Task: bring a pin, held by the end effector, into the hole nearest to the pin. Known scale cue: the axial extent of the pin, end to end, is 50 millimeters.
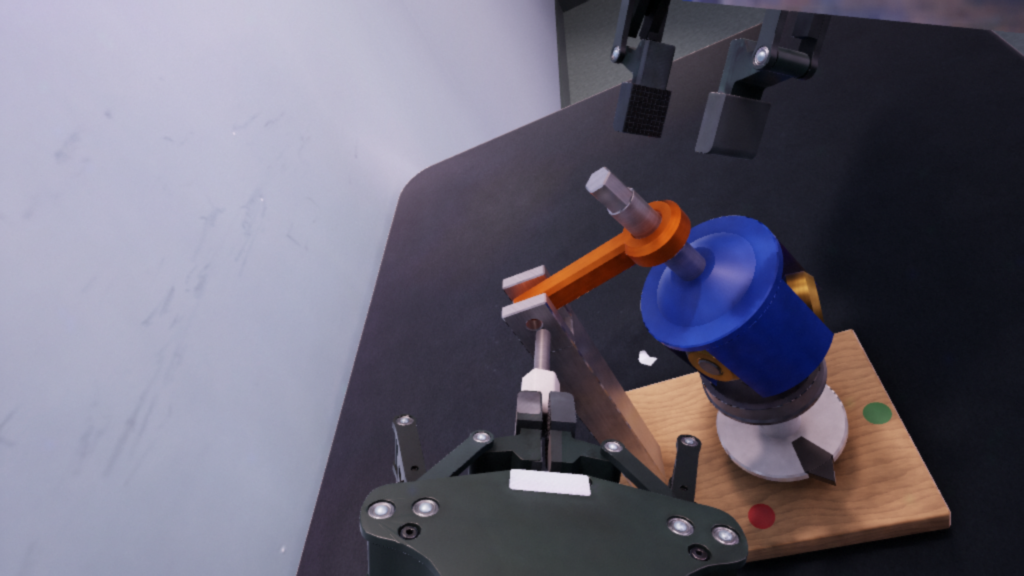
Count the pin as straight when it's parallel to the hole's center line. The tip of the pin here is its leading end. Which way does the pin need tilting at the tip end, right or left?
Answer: Left
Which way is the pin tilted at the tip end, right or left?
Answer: Right
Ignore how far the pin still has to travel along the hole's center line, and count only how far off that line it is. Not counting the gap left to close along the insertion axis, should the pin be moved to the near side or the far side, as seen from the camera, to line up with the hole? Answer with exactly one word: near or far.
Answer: near
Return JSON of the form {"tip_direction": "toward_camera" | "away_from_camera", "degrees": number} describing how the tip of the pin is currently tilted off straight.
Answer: {"tip_direction": "away_from_camera", "degrees": 11}
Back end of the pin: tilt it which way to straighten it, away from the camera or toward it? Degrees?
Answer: Away from the camera, 11°
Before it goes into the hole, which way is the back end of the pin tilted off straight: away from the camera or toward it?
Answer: The back end is tilted 11° toward the camera.
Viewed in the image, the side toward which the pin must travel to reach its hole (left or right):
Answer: Left
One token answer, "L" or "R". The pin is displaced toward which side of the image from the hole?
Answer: R
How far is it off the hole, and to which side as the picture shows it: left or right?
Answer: 4 mm to the right
